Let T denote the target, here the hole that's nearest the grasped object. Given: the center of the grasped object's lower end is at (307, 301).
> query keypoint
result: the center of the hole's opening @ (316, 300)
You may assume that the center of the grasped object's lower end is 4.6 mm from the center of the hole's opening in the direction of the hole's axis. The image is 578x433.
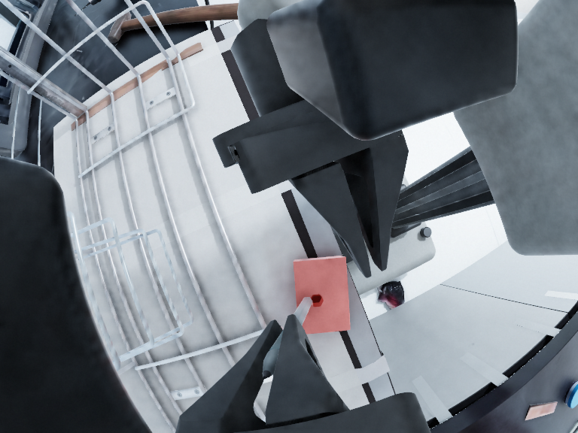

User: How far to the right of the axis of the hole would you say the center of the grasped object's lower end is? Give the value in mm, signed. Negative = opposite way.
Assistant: -8.0

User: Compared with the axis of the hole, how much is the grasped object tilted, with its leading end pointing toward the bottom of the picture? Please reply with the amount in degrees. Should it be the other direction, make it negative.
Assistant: -0.7

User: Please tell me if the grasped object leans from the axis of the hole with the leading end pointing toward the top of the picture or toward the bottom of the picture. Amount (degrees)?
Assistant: 0.7° up

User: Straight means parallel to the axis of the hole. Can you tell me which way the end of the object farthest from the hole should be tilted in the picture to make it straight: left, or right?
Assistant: Right

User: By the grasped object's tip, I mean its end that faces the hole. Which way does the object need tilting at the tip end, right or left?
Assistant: Left

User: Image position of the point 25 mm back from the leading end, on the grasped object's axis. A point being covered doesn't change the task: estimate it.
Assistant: (303, 308)

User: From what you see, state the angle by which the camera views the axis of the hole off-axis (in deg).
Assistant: 11.8

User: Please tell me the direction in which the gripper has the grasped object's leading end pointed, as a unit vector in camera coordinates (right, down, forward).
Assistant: [0.18, 0.10, 0.98]

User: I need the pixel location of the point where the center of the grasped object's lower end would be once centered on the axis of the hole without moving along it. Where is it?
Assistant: (316, 301)

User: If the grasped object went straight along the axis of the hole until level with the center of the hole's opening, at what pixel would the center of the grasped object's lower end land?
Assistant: (307, 300)
